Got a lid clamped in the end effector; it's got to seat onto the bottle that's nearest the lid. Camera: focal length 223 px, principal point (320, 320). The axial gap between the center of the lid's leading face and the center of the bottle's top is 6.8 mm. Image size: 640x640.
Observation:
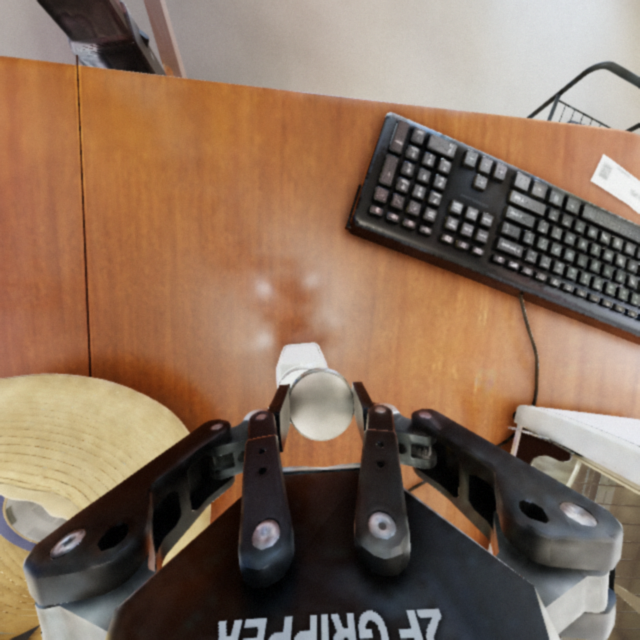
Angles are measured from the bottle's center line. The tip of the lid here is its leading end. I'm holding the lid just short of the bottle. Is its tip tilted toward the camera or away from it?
Away from the camera.
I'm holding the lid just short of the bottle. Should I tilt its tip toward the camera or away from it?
Toward the camera.
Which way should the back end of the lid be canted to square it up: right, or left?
It should be canted right.
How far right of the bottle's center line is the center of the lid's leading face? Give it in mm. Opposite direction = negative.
11.4
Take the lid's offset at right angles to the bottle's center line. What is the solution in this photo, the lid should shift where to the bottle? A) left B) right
A
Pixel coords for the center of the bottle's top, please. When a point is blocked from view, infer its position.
(303, 399)
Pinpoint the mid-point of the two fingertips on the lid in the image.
(320, 396)
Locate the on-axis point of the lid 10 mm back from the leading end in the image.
(320, 404)
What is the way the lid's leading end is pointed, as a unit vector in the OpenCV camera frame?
[0.00, 0.13, 0.99]
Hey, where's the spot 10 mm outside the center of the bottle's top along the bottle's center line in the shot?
(304, 405)
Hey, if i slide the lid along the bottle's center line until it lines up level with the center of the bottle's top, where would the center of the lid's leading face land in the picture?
(319, 396)
